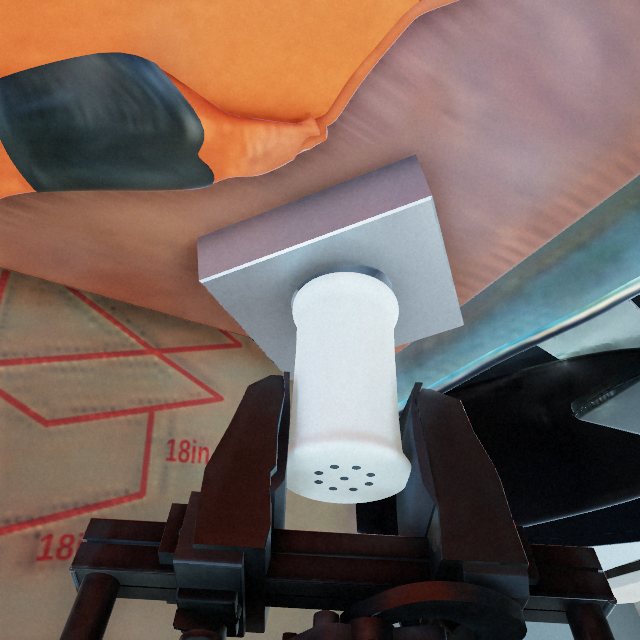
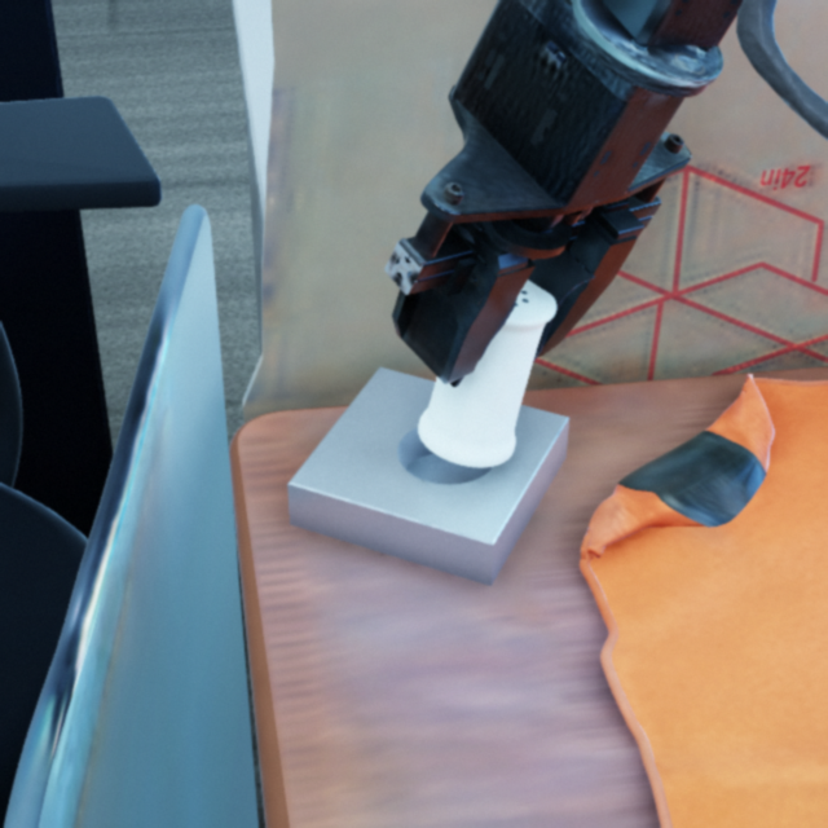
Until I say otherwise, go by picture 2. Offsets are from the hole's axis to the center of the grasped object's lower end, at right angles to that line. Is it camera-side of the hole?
Yes.
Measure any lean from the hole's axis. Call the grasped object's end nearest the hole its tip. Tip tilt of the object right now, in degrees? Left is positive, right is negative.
+11°
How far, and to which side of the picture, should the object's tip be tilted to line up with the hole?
11° to the right
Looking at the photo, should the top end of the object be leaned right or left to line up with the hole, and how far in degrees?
Left, 11°
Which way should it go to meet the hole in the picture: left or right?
Left
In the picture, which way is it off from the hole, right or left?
right
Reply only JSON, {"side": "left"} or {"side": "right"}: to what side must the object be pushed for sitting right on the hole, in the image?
{"side": "left"}
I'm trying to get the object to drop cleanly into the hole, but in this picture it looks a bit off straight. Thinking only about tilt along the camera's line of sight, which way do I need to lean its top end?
Toward the camera
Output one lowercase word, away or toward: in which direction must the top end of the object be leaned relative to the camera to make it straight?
toward
